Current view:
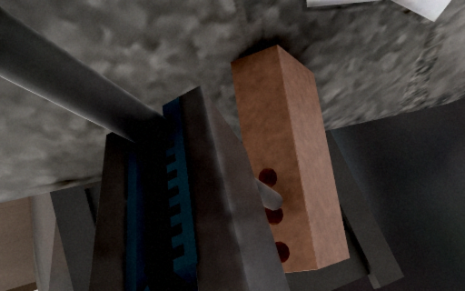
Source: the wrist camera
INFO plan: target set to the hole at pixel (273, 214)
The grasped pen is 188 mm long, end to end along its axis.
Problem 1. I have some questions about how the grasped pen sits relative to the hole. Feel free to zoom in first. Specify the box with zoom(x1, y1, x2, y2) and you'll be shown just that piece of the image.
zoom(220, 150, 320, 250)
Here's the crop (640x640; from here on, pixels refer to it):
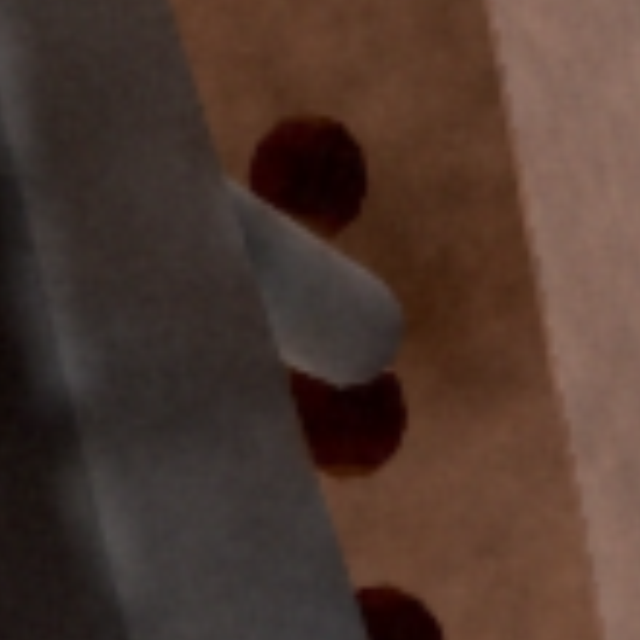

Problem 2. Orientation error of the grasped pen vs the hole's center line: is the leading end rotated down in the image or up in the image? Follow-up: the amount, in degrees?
7 degrees down

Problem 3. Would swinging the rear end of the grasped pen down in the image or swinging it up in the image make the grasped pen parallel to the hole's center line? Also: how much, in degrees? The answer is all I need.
7 degrees down

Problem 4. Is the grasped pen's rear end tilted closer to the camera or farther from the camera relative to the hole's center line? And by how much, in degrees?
10 degrees closer

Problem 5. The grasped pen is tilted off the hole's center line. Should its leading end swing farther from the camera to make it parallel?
No

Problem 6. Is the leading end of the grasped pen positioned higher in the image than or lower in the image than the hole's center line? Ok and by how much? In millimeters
5.2 mm higher

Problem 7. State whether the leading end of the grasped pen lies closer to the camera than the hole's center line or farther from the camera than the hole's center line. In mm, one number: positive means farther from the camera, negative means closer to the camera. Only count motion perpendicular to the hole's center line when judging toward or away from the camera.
-3.1
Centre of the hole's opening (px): (344, 412)
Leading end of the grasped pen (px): (355, 332)
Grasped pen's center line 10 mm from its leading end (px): (315, 310)
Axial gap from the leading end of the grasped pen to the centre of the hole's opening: 5.1 mm
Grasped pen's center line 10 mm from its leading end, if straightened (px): (288, 330)
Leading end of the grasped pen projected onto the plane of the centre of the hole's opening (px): (386, 334)
